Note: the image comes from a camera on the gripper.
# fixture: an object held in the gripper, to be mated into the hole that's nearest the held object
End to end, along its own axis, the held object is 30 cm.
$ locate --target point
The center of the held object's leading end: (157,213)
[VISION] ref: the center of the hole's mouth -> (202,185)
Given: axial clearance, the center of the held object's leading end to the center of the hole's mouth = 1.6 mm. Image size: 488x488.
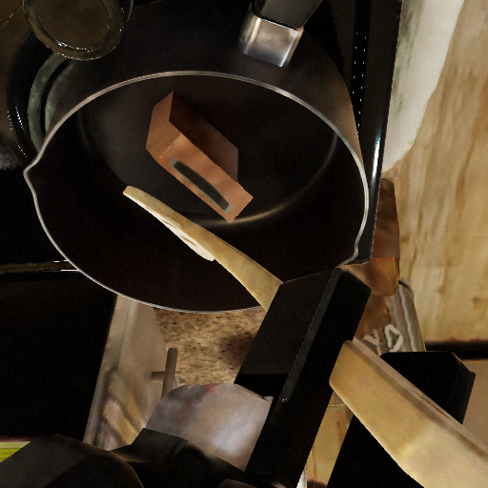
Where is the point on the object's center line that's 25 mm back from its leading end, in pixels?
(164,218)

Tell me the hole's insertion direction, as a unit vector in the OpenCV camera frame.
[-0.35, -0.41, 0.84]

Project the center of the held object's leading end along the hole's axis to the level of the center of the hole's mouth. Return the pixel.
(157,212)

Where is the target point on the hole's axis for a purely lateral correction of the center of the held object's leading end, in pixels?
(203,186)

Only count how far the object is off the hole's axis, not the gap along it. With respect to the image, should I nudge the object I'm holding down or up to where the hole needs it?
up

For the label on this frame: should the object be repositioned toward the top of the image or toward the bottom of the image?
Top

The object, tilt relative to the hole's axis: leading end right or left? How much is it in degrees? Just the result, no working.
3° right

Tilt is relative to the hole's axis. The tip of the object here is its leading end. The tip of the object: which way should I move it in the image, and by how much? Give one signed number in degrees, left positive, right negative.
3°

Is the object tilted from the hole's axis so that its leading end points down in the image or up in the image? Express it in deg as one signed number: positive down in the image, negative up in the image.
15
